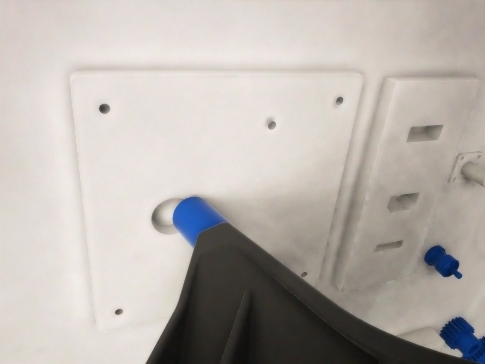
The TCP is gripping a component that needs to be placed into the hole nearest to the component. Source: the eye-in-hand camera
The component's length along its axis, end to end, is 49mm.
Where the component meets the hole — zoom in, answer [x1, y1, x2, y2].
[110, 150, 240, 280]
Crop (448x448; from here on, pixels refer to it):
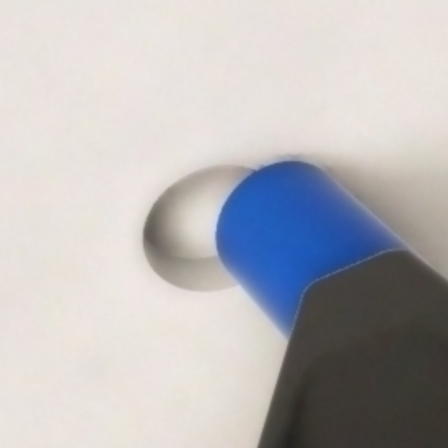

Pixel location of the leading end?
(279, 223)

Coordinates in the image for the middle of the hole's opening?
(218, 230)

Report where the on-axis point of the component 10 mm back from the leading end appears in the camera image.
(315, 260)

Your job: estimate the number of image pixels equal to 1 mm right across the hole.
8.9

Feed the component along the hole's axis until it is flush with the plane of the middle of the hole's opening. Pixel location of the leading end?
(274, 212)

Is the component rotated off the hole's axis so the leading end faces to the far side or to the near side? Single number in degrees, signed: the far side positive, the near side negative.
4

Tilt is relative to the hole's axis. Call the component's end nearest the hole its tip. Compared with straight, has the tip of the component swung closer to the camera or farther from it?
farther

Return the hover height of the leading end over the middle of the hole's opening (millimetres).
2

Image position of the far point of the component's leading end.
(303, 275)

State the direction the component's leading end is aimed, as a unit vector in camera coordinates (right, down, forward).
[-0.49, -0.33, 0.81]

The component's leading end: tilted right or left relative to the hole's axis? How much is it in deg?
10° left

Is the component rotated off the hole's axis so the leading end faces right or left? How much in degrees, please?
10° left
